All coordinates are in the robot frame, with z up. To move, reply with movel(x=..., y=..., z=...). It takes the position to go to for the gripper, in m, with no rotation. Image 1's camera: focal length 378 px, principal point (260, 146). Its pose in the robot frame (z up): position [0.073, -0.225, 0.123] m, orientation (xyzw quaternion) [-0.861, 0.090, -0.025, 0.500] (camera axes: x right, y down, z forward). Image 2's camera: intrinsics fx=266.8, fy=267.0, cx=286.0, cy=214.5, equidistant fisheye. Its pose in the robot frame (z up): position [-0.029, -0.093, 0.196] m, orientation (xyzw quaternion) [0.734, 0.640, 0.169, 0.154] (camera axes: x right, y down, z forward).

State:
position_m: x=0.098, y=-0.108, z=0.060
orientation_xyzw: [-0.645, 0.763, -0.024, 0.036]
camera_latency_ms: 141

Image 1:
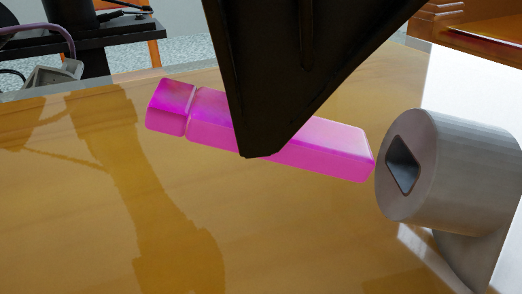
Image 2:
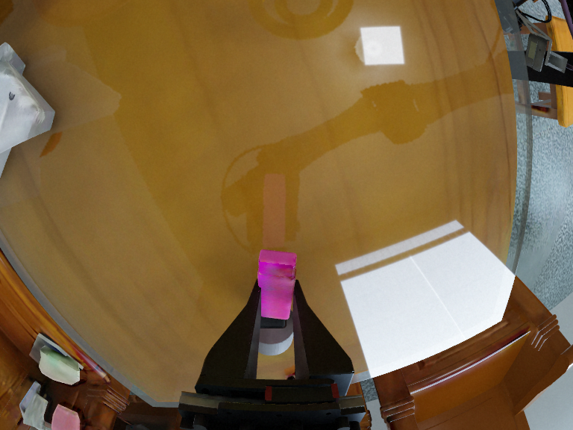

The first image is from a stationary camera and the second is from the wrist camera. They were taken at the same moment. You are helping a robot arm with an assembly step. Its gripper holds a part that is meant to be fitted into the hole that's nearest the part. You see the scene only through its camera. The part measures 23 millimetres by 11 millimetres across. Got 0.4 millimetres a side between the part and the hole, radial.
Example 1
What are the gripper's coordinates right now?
x=0.098, y=-0.108, z=0.060
